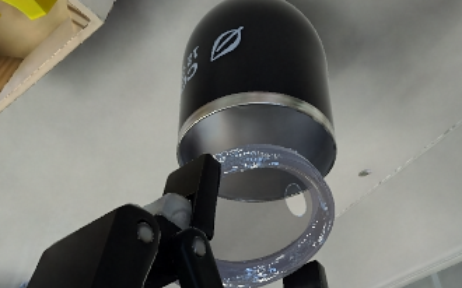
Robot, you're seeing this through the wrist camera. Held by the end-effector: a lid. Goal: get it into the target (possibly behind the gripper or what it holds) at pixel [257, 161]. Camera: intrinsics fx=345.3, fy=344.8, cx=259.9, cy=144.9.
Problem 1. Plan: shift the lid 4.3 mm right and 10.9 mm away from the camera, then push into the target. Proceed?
No. That move goes the wrong way. Tilt the lid's rear end 11° left and 19° away from the camera, pivoting on its leading end. Move the lid 4.3 mm right and 10.9 mm toward the camera. Then slide it straight in.
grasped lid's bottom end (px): (249, 208)
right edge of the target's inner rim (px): (333, 159)
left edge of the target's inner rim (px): (180, 162)
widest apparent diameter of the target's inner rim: 154 px
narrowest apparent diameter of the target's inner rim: 95 px
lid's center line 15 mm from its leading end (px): (255, 230)
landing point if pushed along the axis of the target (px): (249, 174)
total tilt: 22°
